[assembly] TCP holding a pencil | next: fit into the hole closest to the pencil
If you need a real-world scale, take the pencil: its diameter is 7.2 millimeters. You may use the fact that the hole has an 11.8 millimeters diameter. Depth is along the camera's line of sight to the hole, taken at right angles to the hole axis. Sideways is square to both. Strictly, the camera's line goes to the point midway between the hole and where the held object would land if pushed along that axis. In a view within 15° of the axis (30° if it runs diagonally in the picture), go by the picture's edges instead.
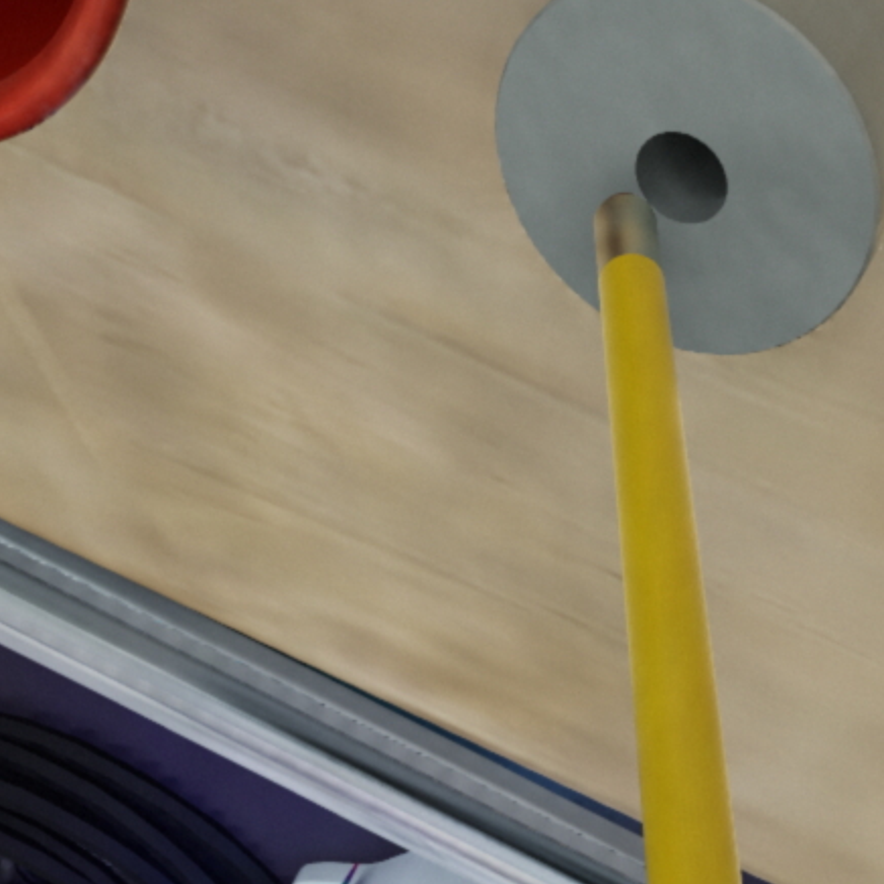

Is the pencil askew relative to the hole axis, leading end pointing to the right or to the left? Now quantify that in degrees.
Left, 20°

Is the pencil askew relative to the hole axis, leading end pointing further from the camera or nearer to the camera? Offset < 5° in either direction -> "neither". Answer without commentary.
Further

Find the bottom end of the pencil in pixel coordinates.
(624, 213)

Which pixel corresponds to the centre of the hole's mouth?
(681, 178)

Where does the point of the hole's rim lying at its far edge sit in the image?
(656, 210)

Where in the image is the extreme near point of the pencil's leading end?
(637, 192)

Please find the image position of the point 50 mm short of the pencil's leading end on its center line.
(652, 476)

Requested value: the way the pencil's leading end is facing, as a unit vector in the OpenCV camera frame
[-0.10, -0.70, 0.70]

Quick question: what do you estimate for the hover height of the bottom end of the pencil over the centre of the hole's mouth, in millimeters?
13.2 mm

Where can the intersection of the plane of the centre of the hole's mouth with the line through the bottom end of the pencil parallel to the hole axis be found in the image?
(666, 160)

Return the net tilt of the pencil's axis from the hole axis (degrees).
25°
